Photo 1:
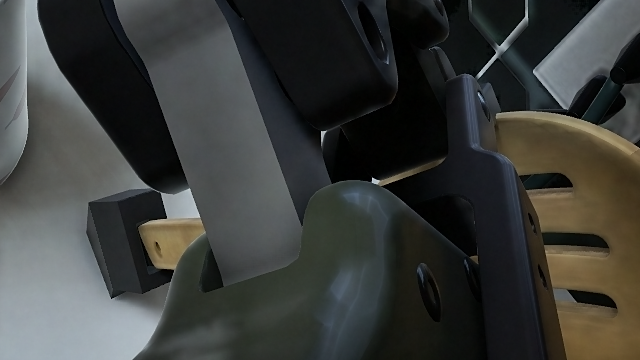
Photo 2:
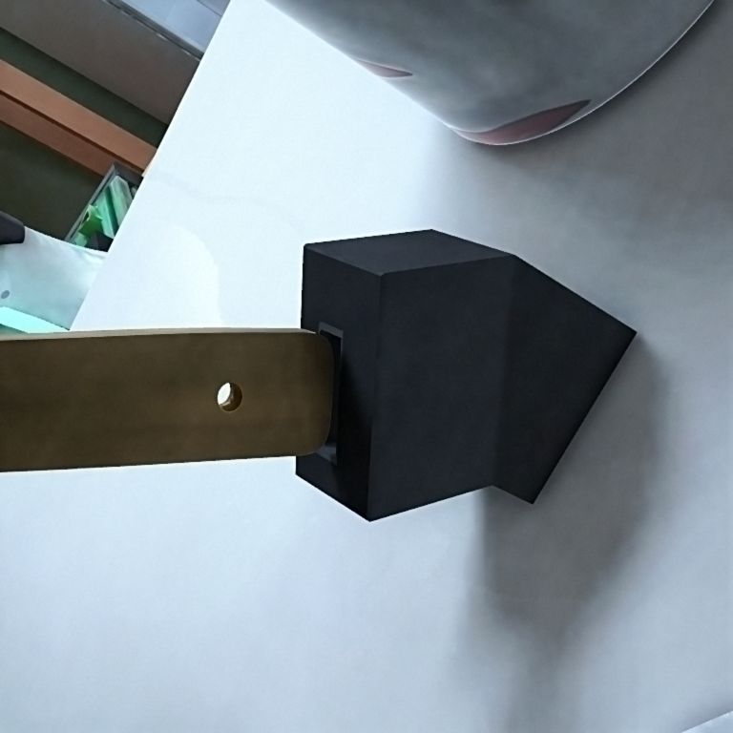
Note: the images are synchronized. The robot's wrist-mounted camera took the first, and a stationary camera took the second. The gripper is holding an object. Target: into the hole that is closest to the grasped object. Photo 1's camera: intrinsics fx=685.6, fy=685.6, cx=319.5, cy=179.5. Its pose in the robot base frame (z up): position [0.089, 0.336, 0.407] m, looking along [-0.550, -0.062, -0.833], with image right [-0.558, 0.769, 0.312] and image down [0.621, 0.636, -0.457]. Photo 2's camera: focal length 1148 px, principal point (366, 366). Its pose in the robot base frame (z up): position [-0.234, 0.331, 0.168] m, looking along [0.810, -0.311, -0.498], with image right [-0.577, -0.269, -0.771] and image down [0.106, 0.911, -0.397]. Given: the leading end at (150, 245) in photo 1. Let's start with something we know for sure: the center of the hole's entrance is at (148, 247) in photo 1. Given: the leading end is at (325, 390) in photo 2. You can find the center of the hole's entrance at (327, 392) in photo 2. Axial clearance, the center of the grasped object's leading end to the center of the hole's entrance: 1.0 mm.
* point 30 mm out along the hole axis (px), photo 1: (178, 248)
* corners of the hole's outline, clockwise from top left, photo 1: (136, 226), (148, 222), (160, 267), (148, 272)
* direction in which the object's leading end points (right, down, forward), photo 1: [-0.52, 0.08, 0.85]
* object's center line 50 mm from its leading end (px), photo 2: (78, 399)
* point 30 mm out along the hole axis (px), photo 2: (197, 420)
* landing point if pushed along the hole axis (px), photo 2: (329, 389)
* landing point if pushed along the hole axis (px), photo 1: (149, 245)
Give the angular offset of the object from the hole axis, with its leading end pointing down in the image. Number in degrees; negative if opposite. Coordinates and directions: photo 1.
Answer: 1
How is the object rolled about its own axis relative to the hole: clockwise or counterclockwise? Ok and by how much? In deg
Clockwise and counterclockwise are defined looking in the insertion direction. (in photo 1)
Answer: counterclockwise, 7 degrees
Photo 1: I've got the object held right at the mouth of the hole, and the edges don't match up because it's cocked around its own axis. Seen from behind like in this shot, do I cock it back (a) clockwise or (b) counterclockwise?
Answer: a
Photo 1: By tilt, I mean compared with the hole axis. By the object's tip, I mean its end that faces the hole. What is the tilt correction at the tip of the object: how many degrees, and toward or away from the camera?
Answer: 11° toward the camera
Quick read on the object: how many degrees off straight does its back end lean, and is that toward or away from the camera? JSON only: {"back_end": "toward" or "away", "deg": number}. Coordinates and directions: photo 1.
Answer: {"back_end": "toward", "deg": 11}
